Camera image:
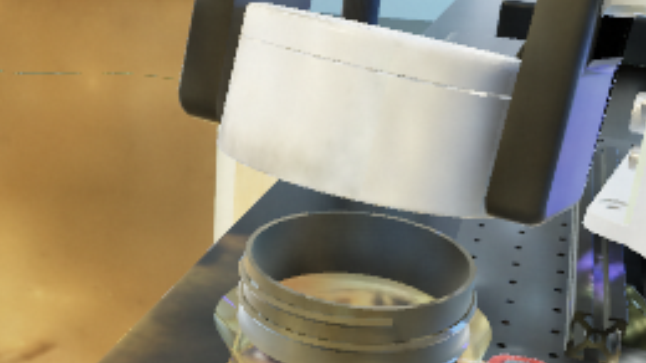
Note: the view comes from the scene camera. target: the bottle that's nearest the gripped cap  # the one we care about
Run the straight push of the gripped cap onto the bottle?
Not yet. Swing the gripped cap's top 7 degrees left and 11 degrees to the near side, pivoting on its bottom. Then guide it straight on.
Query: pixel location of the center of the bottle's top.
x=360, y=255
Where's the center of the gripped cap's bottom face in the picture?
x=364, y=174
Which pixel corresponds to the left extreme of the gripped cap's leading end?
x=218, y=141
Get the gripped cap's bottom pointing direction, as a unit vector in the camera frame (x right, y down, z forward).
[-0.21, 0.94, 0.28]
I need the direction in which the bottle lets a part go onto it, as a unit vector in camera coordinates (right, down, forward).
[-0.08, 0.89, 0.45]
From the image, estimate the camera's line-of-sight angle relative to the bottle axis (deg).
66
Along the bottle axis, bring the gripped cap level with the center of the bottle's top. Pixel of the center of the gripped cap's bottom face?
x=355, y=258
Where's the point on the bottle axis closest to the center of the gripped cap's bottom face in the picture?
x=369, y=171
